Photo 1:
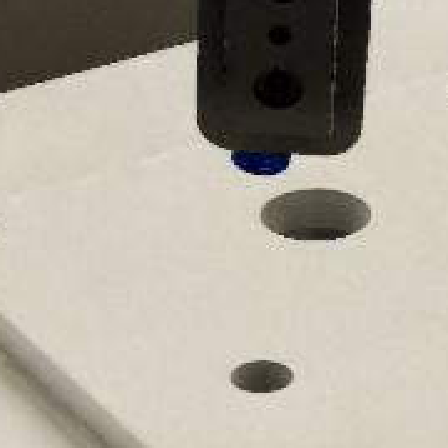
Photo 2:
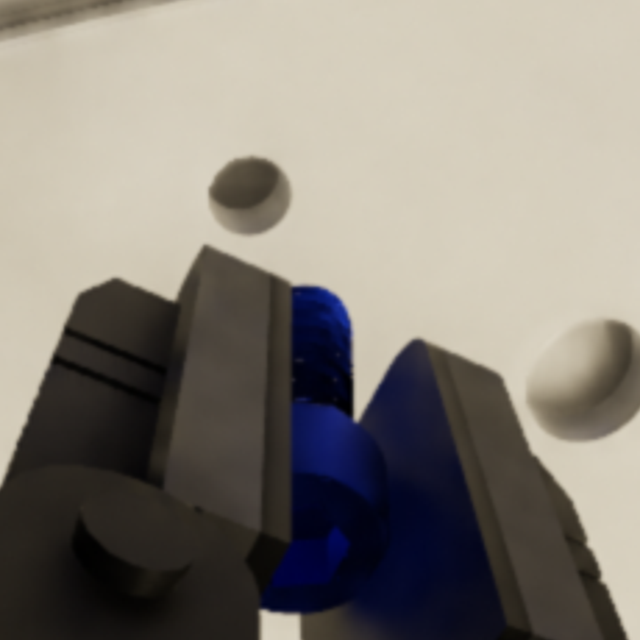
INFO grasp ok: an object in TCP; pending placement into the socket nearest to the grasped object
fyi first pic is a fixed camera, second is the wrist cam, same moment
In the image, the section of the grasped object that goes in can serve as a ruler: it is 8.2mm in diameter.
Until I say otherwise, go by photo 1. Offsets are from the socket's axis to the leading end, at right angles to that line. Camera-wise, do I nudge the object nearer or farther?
nearer
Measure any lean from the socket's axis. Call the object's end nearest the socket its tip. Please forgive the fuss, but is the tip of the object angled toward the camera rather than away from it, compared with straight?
No
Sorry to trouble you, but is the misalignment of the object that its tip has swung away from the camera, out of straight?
Yes
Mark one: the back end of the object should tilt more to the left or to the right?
left
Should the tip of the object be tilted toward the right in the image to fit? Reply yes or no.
yes
